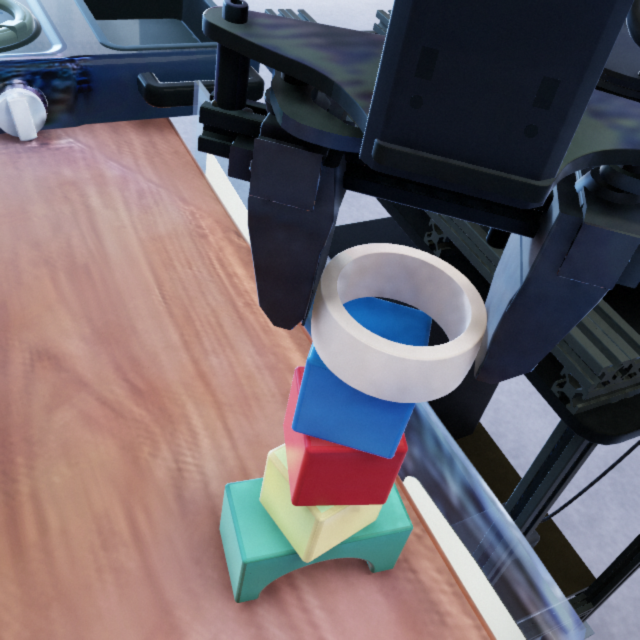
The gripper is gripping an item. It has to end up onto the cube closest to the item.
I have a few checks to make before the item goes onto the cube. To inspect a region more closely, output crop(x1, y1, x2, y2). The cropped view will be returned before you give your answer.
crop(240, 180, 530, 470)
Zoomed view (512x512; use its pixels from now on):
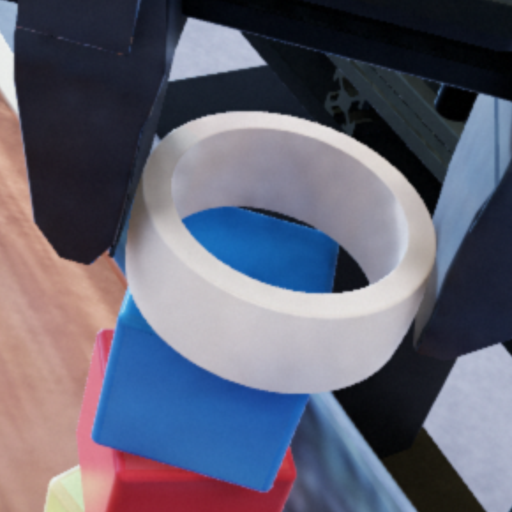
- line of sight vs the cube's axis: 48°
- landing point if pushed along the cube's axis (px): [259, 297]
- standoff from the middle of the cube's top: 3 mm
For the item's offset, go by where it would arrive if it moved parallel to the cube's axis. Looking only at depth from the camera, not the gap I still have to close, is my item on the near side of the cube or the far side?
It's on the near side.
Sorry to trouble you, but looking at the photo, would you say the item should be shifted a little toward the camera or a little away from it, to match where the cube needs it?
away
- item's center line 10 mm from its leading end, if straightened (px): [281, 232]
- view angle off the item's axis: 48°
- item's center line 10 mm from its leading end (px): [281, 231]
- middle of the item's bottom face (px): [264, 283]
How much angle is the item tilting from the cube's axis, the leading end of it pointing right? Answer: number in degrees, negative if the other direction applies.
+1
